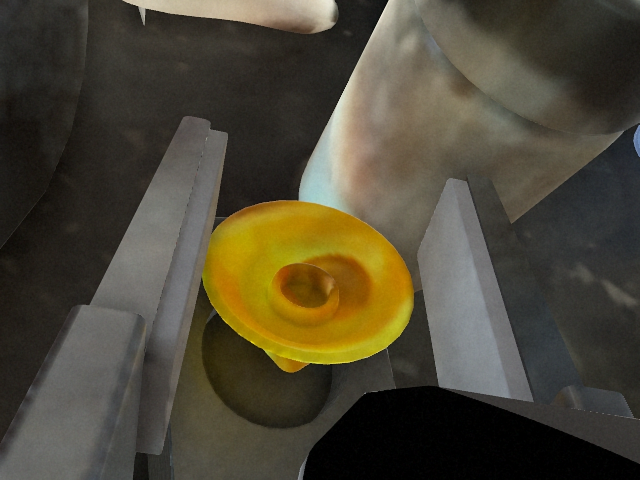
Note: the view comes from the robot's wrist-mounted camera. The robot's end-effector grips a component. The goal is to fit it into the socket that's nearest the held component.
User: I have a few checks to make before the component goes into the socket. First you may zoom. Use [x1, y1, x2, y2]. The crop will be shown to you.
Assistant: [110, 170, 390, 450]
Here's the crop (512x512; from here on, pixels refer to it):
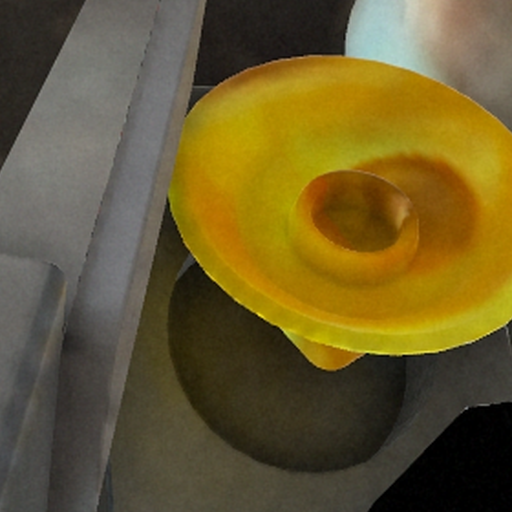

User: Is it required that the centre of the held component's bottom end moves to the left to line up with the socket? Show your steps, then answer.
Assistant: Leading end at [332, 296], socket at [307, 329]
Gap along the axis ≈ 4.7 mm
Pushed straight in, it lands at [320, 311]
Its miss has a component of 11.8 px to the right
Scale that way ≈ 9.15 px/mm
Offset = 11.8 / 9.15 = 1.3 mm
Answer: yes

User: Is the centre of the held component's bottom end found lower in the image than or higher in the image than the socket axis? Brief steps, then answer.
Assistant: Leading end at [332, 296], socket at [307, 329]
Gap along the axis ≈ 4.7 mm
Pushed straight in, it lands at [320, 311]
Its miss has a component of 20.0 px toward the top of the picture
Scale that way ≈ 9.04 px/mm
Offset = 20.0 / 9.04 = 2.2 mm
Answer: higher

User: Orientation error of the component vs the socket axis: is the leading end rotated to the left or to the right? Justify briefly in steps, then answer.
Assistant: Leading end at [332, 296]
10 mm back along its center line: [352, 233]
If it were straight, that would be at [362, 262]
The difference has a component of 9.1 px to the left
At about 9.91 px/mm, that's 9.1 / 9.91 = 0.9 mm
Its tail end leans asin(0.9 / 10) = 5° that way, so its leading end points to the right
Answer: right

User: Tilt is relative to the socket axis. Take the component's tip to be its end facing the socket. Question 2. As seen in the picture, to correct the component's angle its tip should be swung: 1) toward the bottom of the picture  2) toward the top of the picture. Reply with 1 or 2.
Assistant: 2

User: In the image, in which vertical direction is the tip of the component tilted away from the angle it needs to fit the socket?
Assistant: Down
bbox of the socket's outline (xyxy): [166, 200, 438, 473]
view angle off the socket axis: 24°
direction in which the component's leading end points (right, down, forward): [-0.22, 0.71, 0.67]
